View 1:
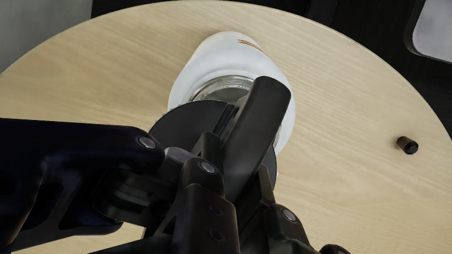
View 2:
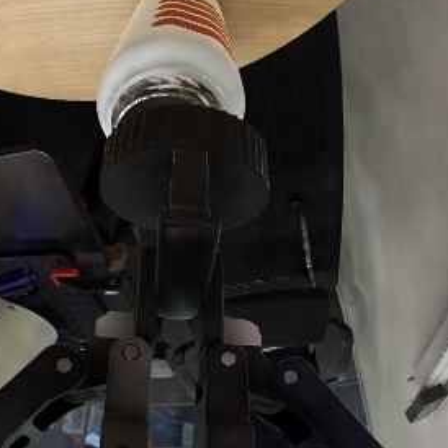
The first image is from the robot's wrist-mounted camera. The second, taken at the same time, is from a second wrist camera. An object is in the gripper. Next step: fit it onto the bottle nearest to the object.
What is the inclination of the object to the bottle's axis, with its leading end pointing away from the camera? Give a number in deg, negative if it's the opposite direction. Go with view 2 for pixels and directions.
-18

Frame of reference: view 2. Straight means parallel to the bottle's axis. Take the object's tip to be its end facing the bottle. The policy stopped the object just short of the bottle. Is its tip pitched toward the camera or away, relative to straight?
Its tip is pitched toward the camera.
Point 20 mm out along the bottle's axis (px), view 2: (164, 165)
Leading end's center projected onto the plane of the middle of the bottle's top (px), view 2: (186, 119)
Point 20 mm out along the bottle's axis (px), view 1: (233, 142)
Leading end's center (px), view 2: (185, 158)
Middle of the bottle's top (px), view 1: (232, 131)
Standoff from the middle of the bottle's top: 32.3 mm
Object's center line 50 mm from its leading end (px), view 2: (179, 269)
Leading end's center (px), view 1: (204, 164)
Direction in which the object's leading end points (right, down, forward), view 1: [-0.16, -0.05, 0.99]
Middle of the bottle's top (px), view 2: (166, 142)

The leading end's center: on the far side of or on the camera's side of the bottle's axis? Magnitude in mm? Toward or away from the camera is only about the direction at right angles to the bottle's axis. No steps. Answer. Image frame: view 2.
Camera's side, 14.5 mm

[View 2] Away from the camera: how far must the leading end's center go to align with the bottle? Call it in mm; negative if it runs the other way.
14.5
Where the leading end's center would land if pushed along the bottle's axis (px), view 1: (207, 143)

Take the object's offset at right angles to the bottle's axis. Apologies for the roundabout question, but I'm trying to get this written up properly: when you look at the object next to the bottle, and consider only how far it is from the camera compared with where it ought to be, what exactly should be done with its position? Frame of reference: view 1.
Move it closer to the camera

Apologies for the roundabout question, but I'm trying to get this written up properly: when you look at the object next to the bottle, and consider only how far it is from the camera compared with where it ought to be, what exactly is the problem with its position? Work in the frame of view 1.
It's too far from the camera
